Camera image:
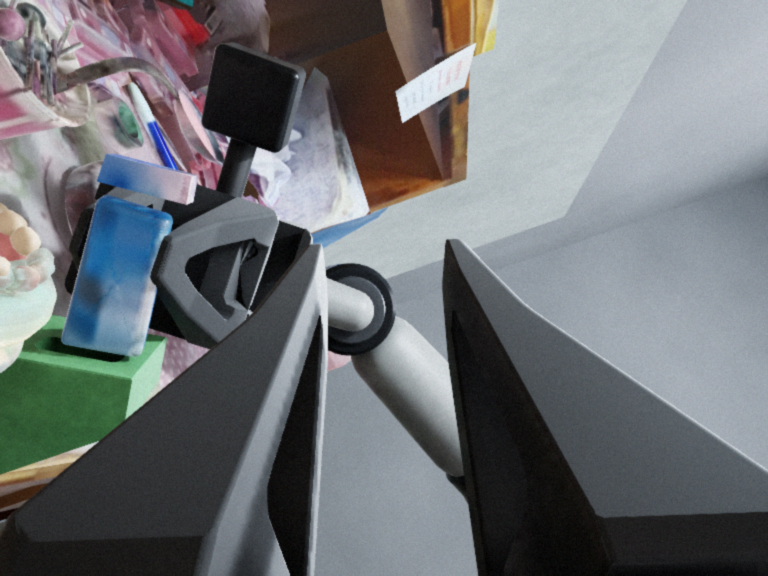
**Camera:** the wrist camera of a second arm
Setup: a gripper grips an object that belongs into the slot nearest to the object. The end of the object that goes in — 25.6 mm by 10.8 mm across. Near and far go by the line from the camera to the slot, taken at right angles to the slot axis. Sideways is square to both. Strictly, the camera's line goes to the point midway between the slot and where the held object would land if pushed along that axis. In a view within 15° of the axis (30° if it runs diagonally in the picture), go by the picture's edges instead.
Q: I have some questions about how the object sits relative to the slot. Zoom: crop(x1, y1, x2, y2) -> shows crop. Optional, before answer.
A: crop(0, 120, 350, 470)
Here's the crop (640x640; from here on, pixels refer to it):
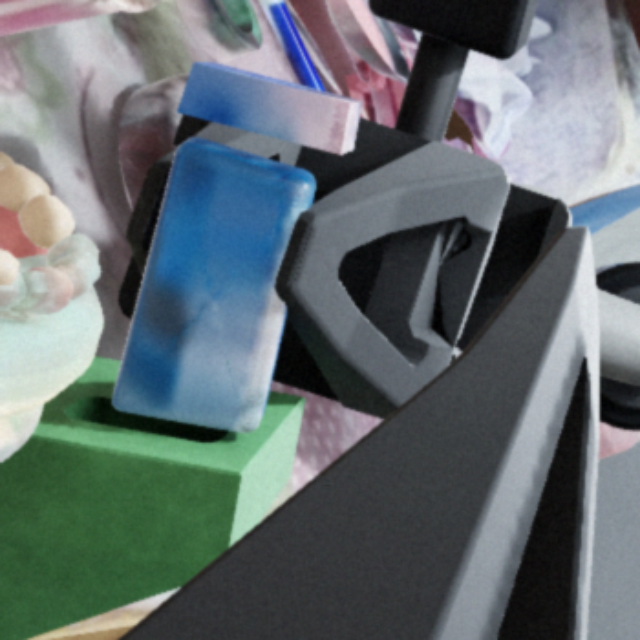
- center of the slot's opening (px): (150,419)
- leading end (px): (187,418)
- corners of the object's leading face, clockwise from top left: (122,398), (261,421), (253,439), (107,415)
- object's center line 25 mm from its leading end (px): (211,292)
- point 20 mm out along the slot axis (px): (166,317)
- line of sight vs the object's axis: 68°
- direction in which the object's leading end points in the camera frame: [-0.27, 0.94, 0.19]
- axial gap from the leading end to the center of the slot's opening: 2 mm
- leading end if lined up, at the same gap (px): (151,409)
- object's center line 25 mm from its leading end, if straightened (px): (209,291)
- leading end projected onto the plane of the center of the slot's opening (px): (185,428)
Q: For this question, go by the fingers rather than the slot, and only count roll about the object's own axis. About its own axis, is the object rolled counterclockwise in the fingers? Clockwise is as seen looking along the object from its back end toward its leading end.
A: yes
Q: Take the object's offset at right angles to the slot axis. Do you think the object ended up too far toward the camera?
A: Yes
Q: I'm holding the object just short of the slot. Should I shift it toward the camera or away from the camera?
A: I should shift it away from the camera.
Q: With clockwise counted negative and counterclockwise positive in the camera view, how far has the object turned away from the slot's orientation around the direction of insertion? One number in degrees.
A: +7°
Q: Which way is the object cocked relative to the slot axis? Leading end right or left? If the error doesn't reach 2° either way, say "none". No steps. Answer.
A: none
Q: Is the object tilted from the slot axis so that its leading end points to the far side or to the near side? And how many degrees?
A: 1° to the far side
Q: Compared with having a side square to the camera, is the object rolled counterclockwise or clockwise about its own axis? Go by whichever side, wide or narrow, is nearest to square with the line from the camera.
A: clockwise
